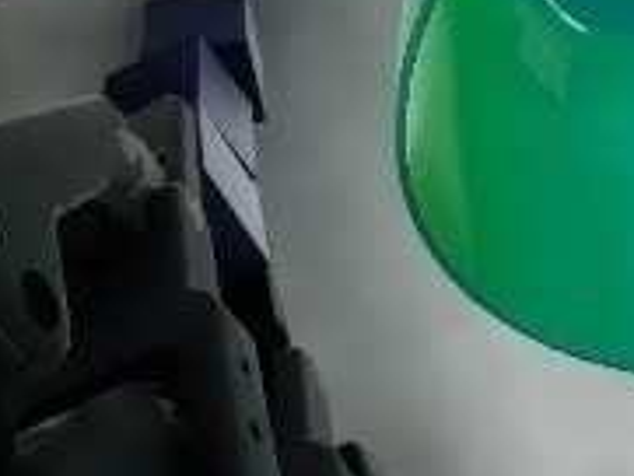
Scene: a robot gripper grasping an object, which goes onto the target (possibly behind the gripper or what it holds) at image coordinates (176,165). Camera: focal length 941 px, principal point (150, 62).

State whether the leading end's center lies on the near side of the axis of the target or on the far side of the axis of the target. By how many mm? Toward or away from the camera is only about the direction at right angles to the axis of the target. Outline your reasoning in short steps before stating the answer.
Leading end at (174, 172), target at (176, 165)
Gap along the axis ≈ 7.2 mm
Pushed straight on, it lands at (174, 149)
Its miss has a component of 16.3 px to the near side
Scale that way ≈ 3.48 px/mm
Offset = 16.3 / 3.48 = 4.7 mm
=> near side, 4.7 mm
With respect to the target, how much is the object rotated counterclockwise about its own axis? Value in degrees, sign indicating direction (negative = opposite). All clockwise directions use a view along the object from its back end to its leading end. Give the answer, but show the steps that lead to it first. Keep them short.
Across its leading end, its midline runs from (121, 199) to (228, 145)
Matched to the target, that would run from (121, 200) to (228, 144)
So it's rolled about 1° clockwise
=> -1
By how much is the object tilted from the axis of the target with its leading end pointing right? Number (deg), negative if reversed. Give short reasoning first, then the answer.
Leading end at (174, 172)
10 mm back along its center line: (175, 200)
If it were straight, that would be at (173, 208)
The difference has a component of 2.0 px right
At about 5.13 px/mm, that's 2.0 / 5.13 = 0.4 mm
Its back end leans asin(0.4 / 10) = 2° that way, so its leading end points left
=> -2
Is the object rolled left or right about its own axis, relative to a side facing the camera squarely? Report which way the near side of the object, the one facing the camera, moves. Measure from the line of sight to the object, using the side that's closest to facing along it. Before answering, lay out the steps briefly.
Across its leading end, its midline runs from (121, 199) to (228, 145)
Square to the camera, that would run from (111, 175) to (236, 170)
So it's rolled about 29° left
=> left
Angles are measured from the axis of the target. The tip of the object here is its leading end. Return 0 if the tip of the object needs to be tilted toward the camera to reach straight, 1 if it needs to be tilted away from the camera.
0
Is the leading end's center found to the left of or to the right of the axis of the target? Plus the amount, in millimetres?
left, 0.4 mm
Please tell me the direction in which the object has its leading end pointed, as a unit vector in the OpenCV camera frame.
[0.00, -0.44, 0.90]
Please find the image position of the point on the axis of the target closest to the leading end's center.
(175, 189)
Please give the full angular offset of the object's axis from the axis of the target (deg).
11 degrees
